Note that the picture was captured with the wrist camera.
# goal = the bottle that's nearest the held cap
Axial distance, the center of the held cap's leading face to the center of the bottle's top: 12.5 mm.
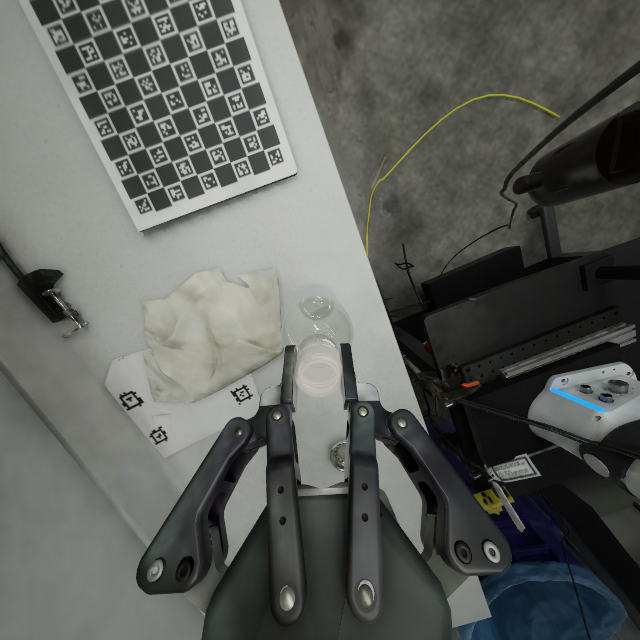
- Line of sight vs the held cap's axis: 30 degrees
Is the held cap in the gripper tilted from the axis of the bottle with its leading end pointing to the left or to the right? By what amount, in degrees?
0 degrees
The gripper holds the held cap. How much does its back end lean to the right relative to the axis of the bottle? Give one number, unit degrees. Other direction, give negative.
0
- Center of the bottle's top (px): (317, 354)
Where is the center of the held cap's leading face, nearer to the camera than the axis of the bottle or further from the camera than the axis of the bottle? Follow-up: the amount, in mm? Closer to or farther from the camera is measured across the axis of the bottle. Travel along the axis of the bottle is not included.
Further, 0.2 mm
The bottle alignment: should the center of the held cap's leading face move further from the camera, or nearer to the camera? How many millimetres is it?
Nearer, 0.2 mm
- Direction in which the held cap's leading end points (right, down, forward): [-0.02, -0.33, 0.94]
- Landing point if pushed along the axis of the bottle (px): (318, 354)
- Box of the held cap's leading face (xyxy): [296, 341, 340, 380]
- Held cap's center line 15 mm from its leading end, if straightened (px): (318, 371)
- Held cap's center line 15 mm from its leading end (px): (319, 374)
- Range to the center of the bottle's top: 16.0 cm
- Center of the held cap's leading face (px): (318, 361)
